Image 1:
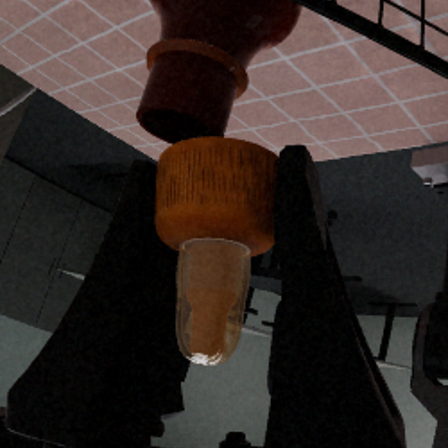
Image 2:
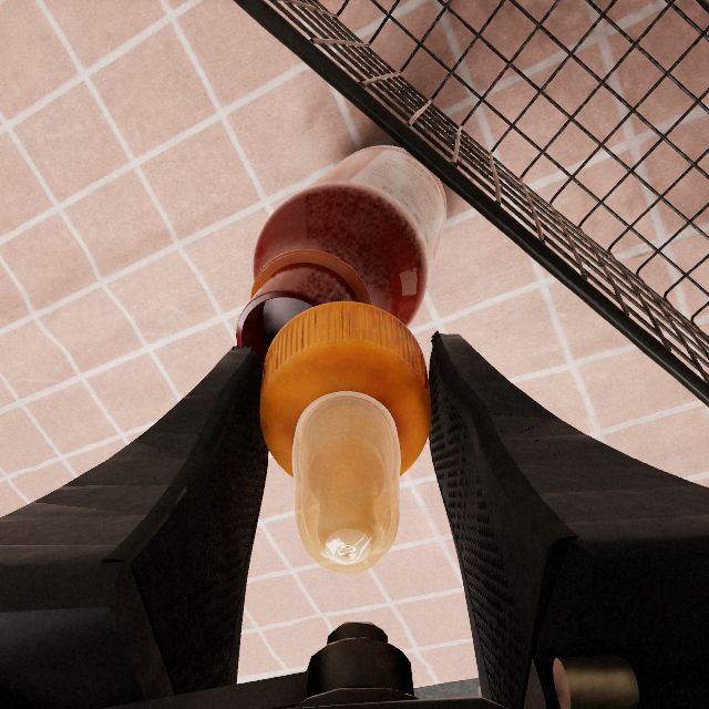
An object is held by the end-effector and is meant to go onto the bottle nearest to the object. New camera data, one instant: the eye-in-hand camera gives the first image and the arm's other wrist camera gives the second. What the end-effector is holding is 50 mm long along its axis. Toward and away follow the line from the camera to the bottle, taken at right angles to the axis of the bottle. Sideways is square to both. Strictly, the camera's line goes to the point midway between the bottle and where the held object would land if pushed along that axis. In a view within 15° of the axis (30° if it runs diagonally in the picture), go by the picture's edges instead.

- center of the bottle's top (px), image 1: (178, 129)
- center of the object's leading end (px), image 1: (221, 167)
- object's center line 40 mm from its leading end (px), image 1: (207, 323)
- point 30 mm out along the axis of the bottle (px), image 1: (143, 234)
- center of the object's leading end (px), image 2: (345, 377)
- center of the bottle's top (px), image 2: (289, 344)
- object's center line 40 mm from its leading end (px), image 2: (344, 502)
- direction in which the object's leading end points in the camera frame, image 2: [-0.01, -0.40, 0.92]
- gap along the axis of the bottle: 8.3 mm
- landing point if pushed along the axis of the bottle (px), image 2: (353, 359)
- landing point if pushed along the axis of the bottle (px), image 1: (229, 139)
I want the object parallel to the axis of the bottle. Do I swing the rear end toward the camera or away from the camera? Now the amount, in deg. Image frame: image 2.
away, 8 degrees
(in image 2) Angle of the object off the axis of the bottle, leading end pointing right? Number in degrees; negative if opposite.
-9
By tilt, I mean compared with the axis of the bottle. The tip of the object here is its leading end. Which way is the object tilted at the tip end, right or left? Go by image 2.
Left
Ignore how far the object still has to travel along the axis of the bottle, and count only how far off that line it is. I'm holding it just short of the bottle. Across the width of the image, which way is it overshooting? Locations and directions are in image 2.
To the right.
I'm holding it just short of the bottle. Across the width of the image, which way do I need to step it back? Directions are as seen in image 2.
To the left.
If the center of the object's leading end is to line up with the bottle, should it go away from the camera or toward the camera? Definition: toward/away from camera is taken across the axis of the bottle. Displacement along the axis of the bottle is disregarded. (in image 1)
away
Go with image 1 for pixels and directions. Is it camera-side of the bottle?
Yes.
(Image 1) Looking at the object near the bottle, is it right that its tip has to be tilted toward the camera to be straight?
Yes
